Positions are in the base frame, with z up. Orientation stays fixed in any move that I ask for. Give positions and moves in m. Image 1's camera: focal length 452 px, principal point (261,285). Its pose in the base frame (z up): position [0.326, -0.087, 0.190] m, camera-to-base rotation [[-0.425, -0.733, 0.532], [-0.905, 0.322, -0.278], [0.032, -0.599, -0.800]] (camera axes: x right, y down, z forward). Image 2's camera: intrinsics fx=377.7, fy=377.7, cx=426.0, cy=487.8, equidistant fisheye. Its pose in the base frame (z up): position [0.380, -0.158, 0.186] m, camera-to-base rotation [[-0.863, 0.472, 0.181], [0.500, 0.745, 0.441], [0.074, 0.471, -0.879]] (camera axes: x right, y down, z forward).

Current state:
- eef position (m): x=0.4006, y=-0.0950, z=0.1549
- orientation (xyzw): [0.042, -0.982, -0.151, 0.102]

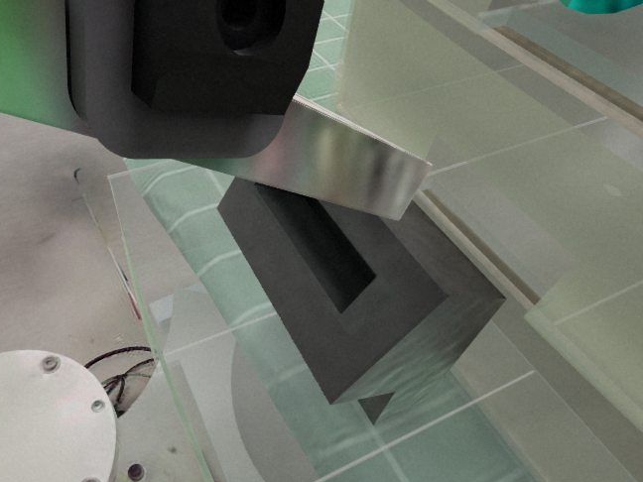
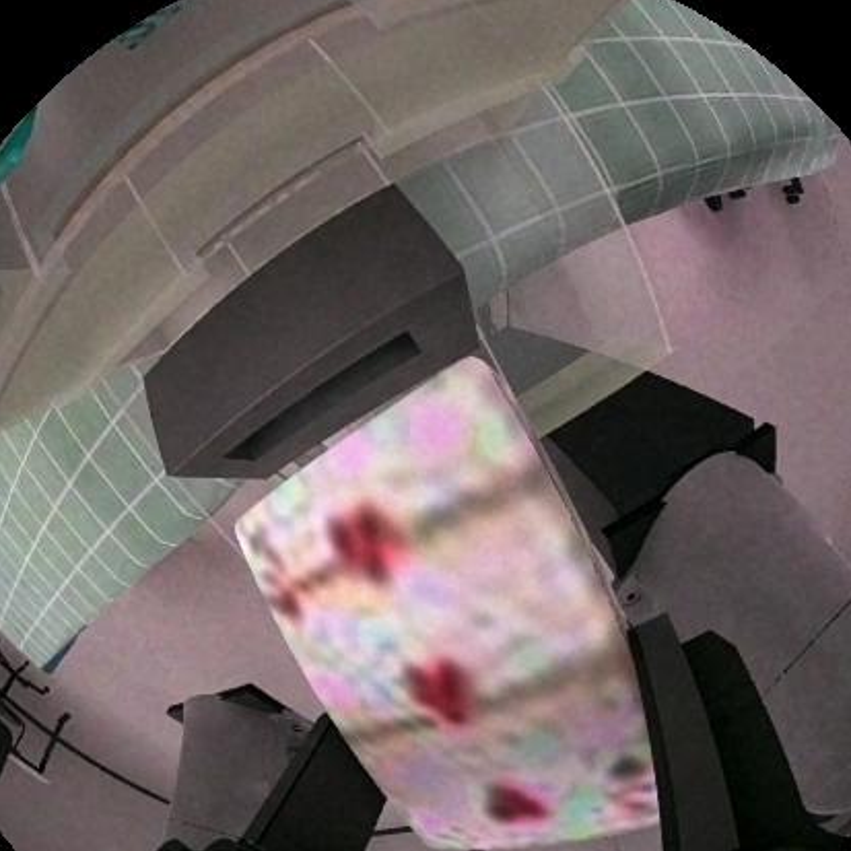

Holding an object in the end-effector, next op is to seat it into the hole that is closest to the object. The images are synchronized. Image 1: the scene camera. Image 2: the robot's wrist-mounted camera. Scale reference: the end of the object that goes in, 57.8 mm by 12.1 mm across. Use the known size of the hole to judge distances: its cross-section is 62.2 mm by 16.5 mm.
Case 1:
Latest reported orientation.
[0.042, -0.982, -0.151, 0.102]
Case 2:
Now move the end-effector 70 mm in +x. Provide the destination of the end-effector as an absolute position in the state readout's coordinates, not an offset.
x=0.4706, y=-0.0950, z=0.1549
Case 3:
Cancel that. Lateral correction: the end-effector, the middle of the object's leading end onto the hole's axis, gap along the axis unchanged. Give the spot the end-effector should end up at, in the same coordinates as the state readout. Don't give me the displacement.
x=0.4121, y=-0.0785, z=0.1284
